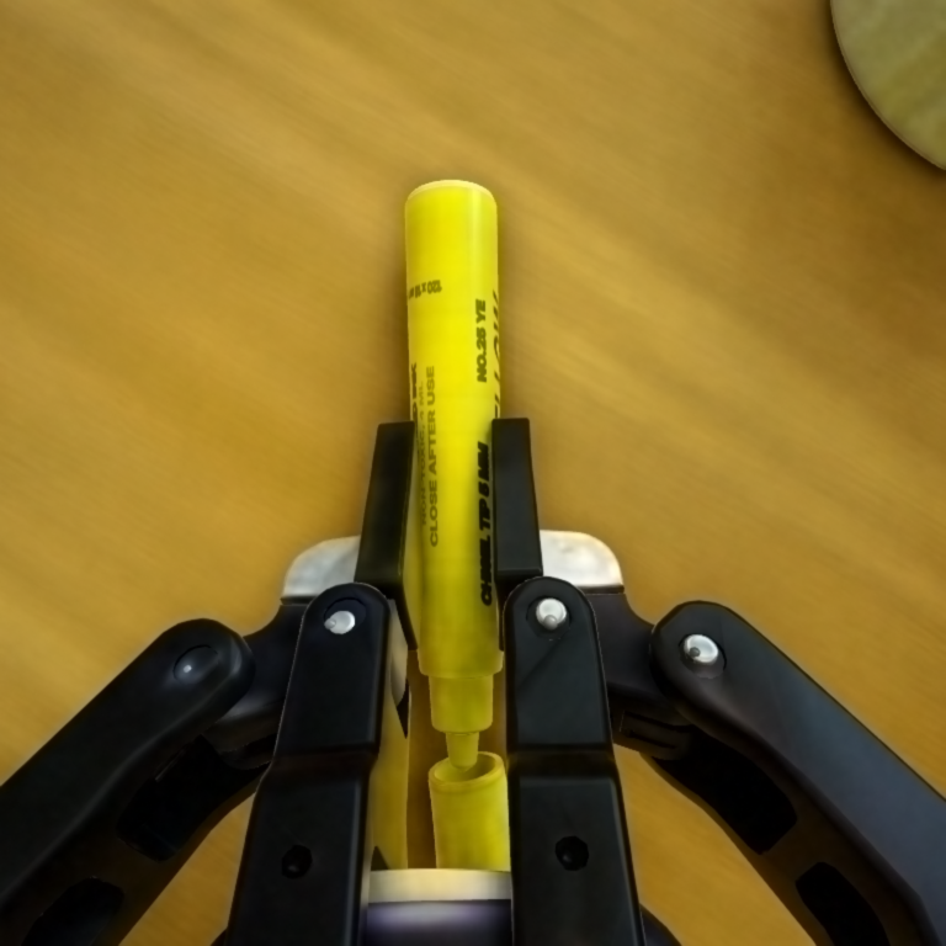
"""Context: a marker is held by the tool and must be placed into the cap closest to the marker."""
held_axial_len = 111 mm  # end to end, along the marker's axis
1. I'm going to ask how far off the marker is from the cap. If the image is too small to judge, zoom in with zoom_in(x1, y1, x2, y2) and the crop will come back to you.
zoom_in(300, 610, 610, 920)
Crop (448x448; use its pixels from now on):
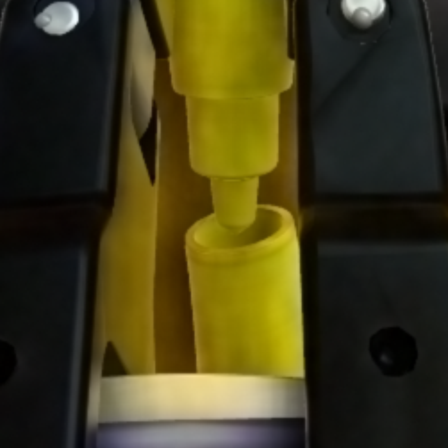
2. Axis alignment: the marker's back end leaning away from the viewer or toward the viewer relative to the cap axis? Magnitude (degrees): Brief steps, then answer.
If it were straight, the marker would be seen about 67° from end-on
It's seen about 69° from end-on
Its back end leans 69 - 67 = 2° away from the viewer, so its leading end points toward the viewer
Final answer: Away, 2 degrees
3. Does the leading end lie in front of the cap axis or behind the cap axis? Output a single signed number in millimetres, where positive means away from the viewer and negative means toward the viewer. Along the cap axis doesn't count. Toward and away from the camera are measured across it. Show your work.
Leading end at (235, 235), cap at (238, 227)
Gap along the axis ≈ 2.5 mm
Pushed straight in, it lands at (238, 255)
Its miss has a component of 26.9 px toward the viewer
Scale that way ≈ 3.18 px/mm
Offset = 26.9 / 3.18 = 8.5 mm
Final answer: -8.5
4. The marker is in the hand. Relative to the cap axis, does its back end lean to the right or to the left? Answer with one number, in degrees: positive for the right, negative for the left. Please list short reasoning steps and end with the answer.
Leading end at (235, 235)
20 mm back along its center line: (232, 79)
If it were straight, that would be at (210, 82)
The difference has a component of 22.0 px to the right
At about 7.7 px/mm, that's 22.0 / 7.7 = 2.9 mm
Its back end leans asin(2.9 / 20) = 8° that way, so its leading end points to the left
Final answer: 8
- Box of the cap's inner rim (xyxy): [194, 208, 282, 248]
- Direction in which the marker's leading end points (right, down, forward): [0.02, 1.00, -0.07]
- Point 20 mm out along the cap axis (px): (215, 84)
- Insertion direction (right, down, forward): [0.16, 0.99, -0.03]
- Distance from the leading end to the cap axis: 8.5 mm
